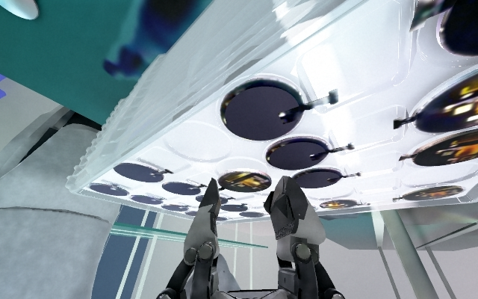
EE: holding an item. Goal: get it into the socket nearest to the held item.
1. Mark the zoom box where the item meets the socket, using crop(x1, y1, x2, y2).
crop(210, 120, 340, 250)
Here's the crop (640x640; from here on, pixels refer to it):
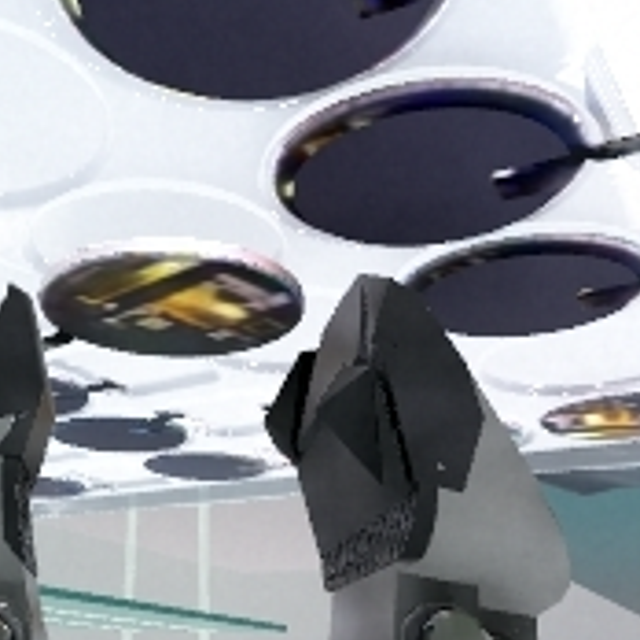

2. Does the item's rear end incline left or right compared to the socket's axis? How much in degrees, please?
0°

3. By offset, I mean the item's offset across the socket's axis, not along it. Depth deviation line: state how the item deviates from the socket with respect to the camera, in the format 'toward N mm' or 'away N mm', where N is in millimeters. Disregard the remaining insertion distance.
toward 6 mm

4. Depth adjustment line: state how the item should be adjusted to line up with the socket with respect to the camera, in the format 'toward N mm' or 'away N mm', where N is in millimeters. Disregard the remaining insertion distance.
away 6 mm

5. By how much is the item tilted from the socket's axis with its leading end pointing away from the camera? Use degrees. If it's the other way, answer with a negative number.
0

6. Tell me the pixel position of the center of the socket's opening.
[154, 257]

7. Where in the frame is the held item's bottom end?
[170, 296]

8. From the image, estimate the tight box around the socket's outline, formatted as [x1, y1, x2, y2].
[24, 190, 287, 307]

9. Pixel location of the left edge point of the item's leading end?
[40, 291]

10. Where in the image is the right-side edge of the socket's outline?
[286, 262]

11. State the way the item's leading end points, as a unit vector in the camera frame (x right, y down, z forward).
[0.04, -0.83, 0.56]

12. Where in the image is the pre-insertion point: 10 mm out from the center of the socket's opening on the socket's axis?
[152, 307]

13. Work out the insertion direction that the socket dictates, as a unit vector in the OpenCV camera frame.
[0.04, -0.83, 0.55]

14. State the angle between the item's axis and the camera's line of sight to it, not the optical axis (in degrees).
67°

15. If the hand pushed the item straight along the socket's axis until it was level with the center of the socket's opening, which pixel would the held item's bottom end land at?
[172, 244]

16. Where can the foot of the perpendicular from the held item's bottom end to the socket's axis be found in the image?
[152, 308]
